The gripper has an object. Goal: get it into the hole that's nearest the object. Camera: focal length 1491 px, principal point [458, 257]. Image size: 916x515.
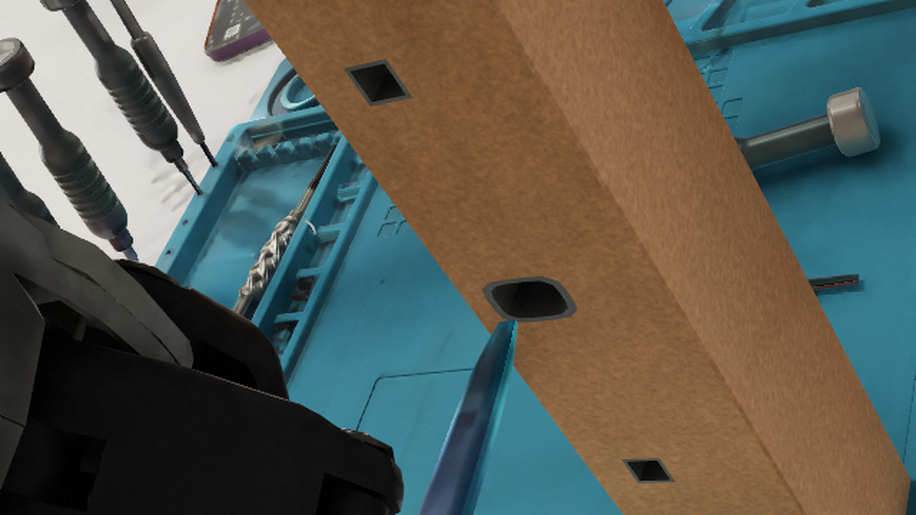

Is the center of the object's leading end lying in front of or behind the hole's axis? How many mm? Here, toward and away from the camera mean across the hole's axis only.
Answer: 2.0 mm in front
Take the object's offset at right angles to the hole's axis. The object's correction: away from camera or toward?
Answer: Away from the camera.
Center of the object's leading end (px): [508, 323]
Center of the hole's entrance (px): [529, 299]
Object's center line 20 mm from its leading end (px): [475, 423]
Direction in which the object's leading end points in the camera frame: [0.28, -0.76, 0.58]
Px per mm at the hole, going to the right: 6.0
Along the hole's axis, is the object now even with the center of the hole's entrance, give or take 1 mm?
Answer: No
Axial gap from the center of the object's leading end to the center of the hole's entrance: 7.3 mm
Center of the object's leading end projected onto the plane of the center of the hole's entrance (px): [520, 289]
